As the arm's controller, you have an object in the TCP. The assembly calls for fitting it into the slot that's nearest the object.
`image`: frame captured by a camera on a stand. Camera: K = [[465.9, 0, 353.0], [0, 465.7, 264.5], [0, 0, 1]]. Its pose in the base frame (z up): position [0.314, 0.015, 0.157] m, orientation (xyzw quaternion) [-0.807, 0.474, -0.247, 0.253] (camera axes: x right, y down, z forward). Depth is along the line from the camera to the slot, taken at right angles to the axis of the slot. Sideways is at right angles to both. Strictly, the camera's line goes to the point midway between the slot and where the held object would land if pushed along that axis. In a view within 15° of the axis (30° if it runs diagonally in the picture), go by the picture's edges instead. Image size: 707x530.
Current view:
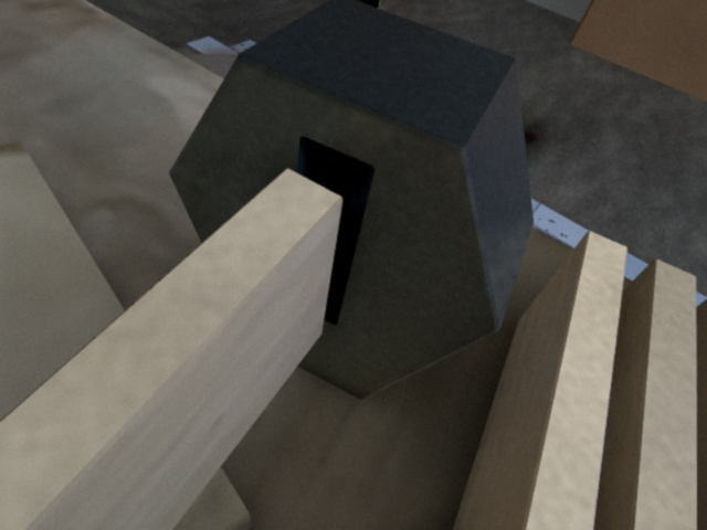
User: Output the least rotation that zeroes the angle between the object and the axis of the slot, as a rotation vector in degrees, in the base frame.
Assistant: [0, 4, 5]
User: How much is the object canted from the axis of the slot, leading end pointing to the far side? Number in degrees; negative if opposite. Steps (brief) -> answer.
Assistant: If it were straight, the object would be seen about 54° from end-on
It's seen about 59° from end-on
Its rear end leans 59 - 54 = 5° to the far side, so its leading end points to the near side
Answer: -5
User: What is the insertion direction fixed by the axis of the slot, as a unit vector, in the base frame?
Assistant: [1.00, 0.00, 0.00]
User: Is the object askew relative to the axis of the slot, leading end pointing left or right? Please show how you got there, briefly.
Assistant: Leading end at (308, 264)
50 mm back along its center line: (157, 434)
If it were straight, that would be at (172, 440)
The difference has a component of 16.4 px left
At about 5.42 px/mm, that's 16.4 / 5.42 = 3.0 mm
Its rear end leans asin(3.0 / 50) = 3° that way, so its leading end points right
Answer: Right
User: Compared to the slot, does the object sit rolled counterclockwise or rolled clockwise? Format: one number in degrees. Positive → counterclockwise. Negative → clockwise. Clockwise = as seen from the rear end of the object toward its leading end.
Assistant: 0
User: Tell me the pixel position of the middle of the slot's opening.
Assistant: (321, 247)
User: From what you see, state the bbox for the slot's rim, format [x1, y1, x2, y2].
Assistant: [285, 134, 375, 326]
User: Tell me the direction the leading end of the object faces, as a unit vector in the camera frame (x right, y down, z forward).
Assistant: [0.52, -0.64, 0.57]
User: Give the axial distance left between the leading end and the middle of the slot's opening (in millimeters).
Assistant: 7.3
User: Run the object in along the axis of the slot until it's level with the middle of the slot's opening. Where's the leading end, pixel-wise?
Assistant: (321, 246)
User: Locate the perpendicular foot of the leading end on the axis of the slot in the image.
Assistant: (307, 265)
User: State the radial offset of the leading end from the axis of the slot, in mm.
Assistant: 0.2
